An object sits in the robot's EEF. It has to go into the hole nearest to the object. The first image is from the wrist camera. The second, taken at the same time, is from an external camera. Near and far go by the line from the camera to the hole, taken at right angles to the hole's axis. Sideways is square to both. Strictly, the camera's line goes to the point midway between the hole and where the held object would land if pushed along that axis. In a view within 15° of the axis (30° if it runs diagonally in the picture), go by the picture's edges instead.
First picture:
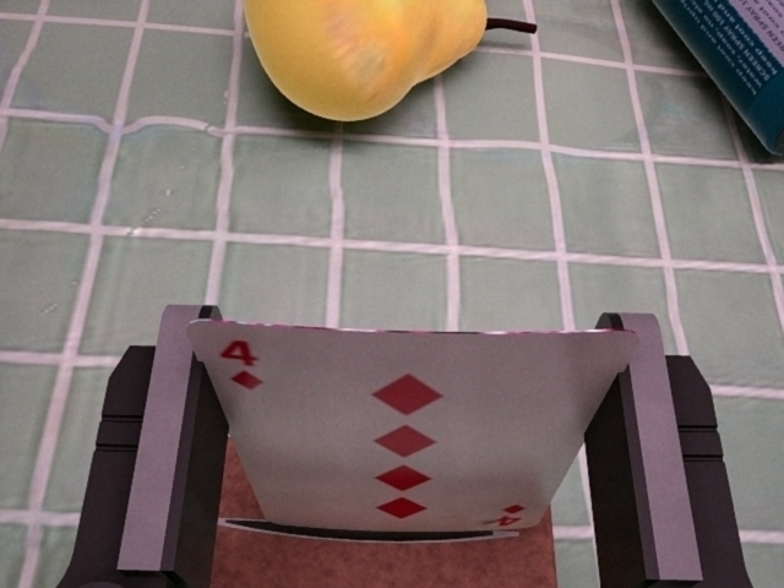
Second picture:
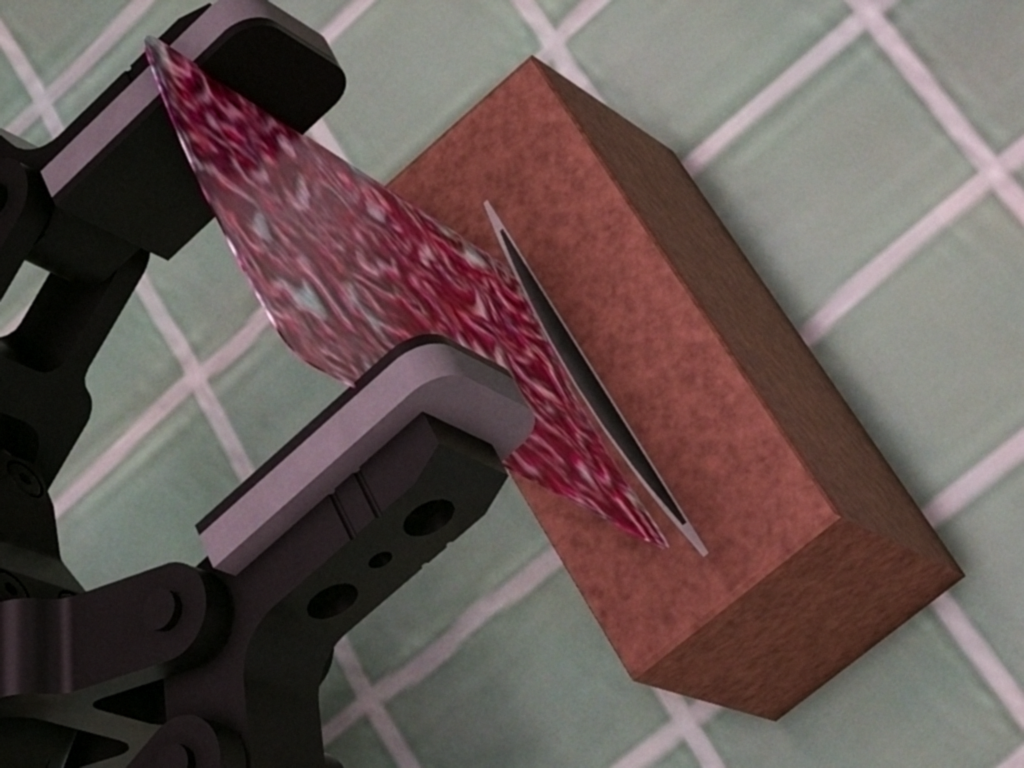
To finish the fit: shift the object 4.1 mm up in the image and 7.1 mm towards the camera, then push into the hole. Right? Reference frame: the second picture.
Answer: No. That move goes the wrong way. Swing the object's rear end 3.3° down in the image and 5.2° towards the camera, pivoting on its leading end. Move the object 4.1 mm up in the image and 7.1 mm away from the camera. Then guide it straight in.
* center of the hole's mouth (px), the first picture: [360, 533]
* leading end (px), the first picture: [401, 528]
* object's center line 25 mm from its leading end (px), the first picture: [403, 489]
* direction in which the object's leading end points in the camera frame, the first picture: [0.00, 0.52, 0.85]
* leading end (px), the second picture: [587, 409]
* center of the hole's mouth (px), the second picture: [583, 376]
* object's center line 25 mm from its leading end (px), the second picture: [492, 353]
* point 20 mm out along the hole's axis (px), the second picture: [515, 343]
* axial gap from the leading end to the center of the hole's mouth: 6.3 mm
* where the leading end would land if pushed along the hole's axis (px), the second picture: [608, 419]
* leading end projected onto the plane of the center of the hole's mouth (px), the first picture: [398, 535]
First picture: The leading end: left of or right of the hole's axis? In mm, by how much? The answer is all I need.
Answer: 7.8 mm right
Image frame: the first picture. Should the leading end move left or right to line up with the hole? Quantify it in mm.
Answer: 7.8 mm left
